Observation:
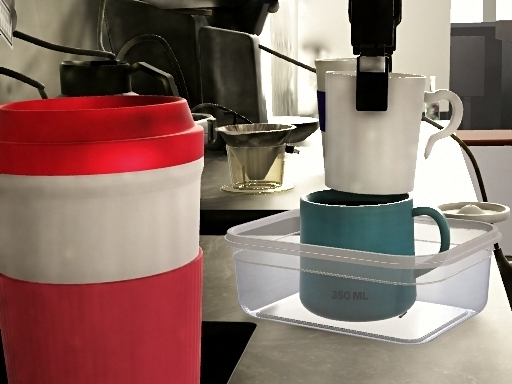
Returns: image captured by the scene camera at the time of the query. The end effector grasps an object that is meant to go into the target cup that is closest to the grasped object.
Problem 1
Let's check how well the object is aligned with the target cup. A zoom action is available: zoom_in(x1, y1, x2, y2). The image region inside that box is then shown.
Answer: zoom_in(260, 80, 470, 290)
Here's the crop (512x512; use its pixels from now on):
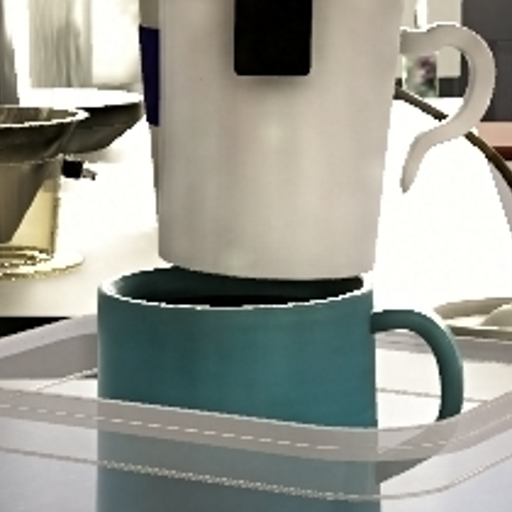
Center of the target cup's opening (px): [234, 283]
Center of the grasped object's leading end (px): [265, 261]
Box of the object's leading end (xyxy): [157, 243, 374, 280]
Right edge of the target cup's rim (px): [362, 282]
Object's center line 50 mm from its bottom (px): [275, 96]
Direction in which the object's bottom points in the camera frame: [-0.04, 0.98, 0.17]
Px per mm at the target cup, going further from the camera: 0.6
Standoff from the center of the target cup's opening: 4.3 mm
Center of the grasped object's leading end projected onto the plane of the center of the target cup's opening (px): [265, 275]
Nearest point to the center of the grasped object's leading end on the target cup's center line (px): [234, 269]
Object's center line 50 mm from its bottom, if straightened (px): [263, 95]
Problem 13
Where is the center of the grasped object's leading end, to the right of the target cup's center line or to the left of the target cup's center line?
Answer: Right
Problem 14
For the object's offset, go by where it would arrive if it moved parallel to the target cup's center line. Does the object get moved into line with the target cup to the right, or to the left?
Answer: left
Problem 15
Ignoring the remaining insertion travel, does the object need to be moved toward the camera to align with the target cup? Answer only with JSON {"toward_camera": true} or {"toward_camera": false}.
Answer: {"toward_camera": true}
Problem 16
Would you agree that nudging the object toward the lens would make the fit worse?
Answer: No
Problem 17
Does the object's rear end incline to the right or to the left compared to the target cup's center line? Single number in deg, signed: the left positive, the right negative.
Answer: -4
